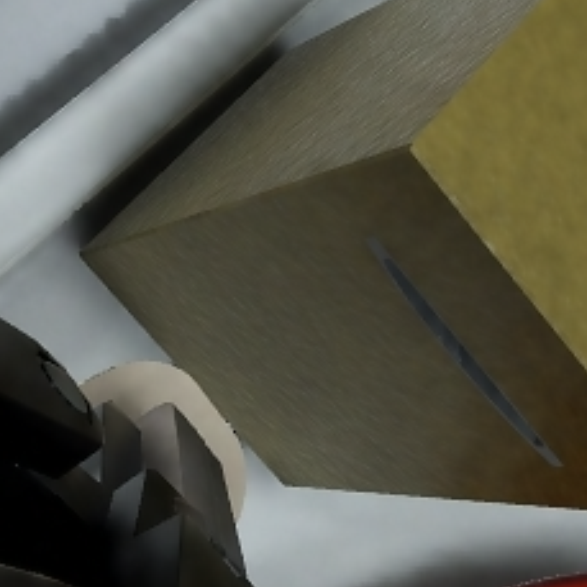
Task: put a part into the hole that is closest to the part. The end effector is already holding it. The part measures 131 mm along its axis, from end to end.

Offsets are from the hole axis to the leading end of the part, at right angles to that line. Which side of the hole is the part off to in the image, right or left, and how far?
Left, 20.0 mm
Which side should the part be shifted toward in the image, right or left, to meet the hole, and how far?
Right, 20.0 mm
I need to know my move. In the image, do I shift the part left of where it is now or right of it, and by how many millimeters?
Right of it, 20.0 mm
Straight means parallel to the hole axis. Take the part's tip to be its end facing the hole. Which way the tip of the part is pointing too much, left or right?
It points too much to the right.
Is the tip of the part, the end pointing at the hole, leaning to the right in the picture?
Yes
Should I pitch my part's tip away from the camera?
No.
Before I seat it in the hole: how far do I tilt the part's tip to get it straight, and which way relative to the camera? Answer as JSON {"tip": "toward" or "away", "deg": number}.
{"tip": "toward", "deg": 4}
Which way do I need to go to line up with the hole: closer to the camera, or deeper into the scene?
Closer to the camera.
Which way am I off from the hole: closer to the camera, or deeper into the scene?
Deeper into the scene.
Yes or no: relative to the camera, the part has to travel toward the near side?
Yes
